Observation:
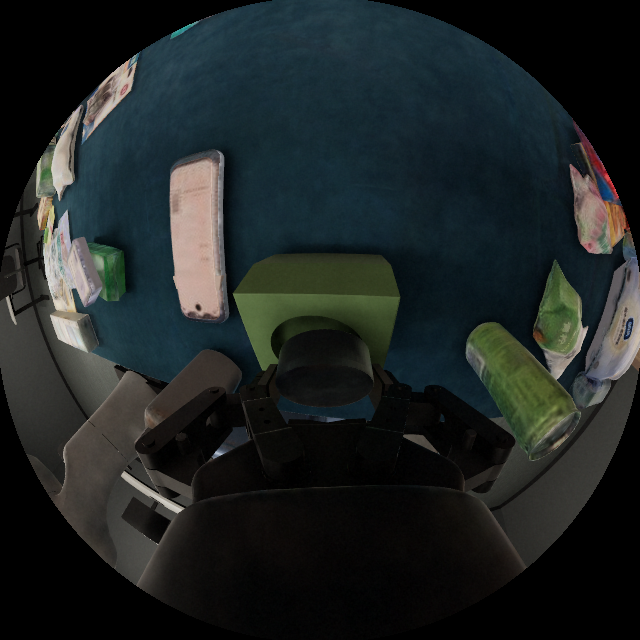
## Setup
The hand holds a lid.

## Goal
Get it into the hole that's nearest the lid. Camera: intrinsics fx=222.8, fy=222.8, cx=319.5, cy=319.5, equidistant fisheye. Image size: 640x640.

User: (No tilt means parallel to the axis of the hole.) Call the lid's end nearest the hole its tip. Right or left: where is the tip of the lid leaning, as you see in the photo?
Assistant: left

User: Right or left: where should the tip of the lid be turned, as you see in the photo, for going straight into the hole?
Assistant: right

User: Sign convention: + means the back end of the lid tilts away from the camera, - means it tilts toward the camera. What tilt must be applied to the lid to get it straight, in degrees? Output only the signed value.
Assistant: -3.5

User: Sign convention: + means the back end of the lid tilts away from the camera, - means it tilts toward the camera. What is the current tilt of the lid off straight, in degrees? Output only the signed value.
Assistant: +3.5

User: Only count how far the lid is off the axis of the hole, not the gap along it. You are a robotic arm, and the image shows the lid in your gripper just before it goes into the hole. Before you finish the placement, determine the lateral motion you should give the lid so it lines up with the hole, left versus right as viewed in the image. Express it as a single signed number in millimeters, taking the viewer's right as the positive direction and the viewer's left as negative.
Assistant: -6 mm

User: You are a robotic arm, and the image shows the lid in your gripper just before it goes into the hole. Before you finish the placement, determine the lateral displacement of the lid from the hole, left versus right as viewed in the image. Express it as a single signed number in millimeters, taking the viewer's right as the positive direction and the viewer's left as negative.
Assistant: +6 mm

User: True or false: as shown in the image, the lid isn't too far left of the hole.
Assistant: True
